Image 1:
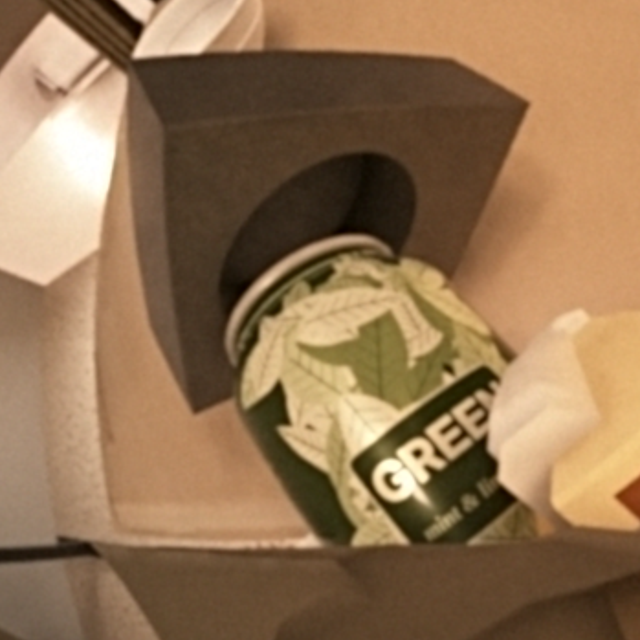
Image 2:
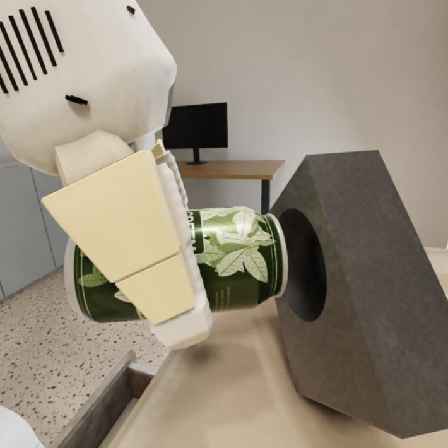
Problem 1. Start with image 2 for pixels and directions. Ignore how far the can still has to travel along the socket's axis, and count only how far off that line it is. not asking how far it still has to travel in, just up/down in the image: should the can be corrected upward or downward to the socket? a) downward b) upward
a

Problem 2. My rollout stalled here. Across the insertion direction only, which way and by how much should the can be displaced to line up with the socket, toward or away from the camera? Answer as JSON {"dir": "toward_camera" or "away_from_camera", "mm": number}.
{"dir": "toward_camera", "mm": 10.8}

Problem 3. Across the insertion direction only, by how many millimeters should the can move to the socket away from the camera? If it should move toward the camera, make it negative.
-10.8 mm

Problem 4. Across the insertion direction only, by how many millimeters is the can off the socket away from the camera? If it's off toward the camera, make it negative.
+10.8 mm

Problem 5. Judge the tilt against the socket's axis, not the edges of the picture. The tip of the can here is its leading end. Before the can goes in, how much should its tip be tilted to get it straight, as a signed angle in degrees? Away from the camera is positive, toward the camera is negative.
+3°

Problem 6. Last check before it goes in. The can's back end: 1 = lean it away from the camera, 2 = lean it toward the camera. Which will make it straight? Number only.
2

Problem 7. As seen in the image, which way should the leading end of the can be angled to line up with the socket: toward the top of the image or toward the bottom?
top

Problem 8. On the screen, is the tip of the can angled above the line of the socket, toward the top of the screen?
No
